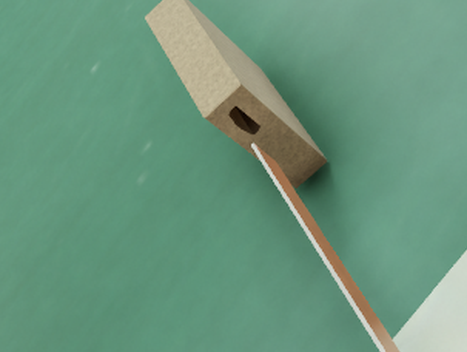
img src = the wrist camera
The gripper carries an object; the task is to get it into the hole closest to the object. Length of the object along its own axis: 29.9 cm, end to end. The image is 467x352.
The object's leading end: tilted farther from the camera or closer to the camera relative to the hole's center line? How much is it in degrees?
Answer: 5° farther
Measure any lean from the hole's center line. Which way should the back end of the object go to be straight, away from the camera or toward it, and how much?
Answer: Away from the camera, 5 degrees.
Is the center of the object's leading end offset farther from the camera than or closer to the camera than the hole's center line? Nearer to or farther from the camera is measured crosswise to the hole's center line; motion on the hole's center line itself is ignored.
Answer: closer
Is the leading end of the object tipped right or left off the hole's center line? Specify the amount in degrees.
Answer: 1° right
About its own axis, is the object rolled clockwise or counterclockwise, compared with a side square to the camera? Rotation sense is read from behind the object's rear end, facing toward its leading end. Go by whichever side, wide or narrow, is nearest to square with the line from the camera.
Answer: counterclockwise
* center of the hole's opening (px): x=243, y=121
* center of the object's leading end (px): x=263, y=153
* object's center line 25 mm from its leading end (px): x=299, y=214
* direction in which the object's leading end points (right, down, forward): [-0.41, -0.62, 0.67]
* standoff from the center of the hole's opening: 17 mm
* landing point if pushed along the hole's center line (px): x=238, y=115
